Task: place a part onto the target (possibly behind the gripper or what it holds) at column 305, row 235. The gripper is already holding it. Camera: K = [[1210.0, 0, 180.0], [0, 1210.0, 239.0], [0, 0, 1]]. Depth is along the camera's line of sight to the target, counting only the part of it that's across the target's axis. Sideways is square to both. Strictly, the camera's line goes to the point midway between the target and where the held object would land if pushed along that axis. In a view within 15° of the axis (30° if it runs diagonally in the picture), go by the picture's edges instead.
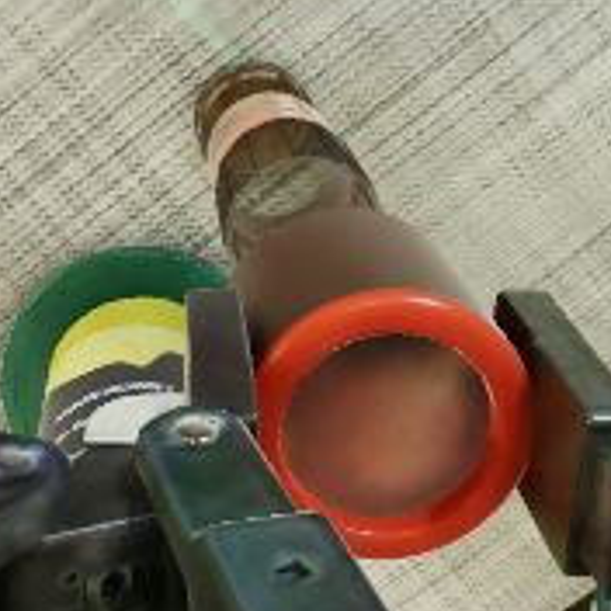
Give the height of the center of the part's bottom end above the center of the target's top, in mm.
57.2 mm

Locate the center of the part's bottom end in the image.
[341, 326]

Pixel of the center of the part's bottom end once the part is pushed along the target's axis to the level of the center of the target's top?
[298, 216]

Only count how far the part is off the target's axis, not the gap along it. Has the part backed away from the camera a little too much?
No

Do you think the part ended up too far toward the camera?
Yes

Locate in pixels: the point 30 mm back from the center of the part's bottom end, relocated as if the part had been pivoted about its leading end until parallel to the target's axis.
[376, 414]

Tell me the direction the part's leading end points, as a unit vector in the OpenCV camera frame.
[-0.01, -0.32, 0.95]

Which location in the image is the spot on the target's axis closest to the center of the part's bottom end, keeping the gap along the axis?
[350, 350]
